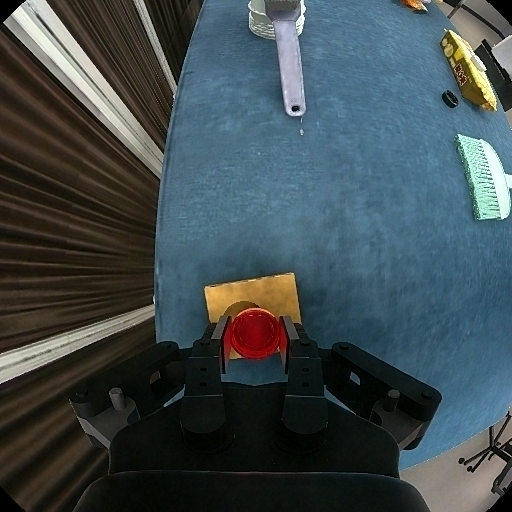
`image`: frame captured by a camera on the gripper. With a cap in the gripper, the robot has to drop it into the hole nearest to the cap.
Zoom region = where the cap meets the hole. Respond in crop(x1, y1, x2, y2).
crop(190, 230, 320, 360)
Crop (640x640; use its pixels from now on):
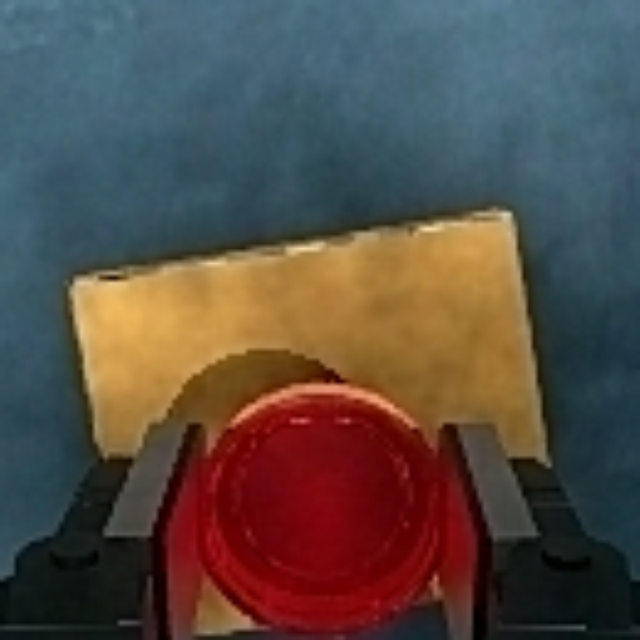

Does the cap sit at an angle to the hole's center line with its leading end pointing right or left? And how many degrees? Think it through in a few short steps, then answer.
Leading end at [321, 495]
10 mm back along its center line: [322, 516]
If it were straight, that would be at [321, 515]
The difference has a component of 1.0 px right
At about 7.87 px/mm, that's 1.0 / 7.87 = 0.1 mm
Its tail end leans asin(0.1 / 10) = 1° that way, so its leading end points left
Answer: Left, 1 deg

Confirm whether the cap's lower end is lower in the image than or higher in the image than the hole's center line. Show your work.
Leading end at [321, 495], hole at [268, 458]
Gap along the axis ≈ 30.2 mm
Pushed straight in, it lands at [321, 445]
Its miss has a component of 13.5 px up in the image
Scale that way ≈ 5.97 px/mm
Offset = 13.5 / 5.97 = 2.3 mm
Answer: Higher
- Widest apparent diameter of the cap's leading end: 236 px
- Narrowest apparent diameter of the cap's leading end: 222 px
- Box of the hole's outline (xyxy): [158, 350, 378, 561]
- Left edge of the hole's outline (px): [158, 456]
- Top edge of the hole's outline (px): [267, 349]
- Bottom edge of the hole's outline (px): [269, 562]
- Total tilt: 1 deg
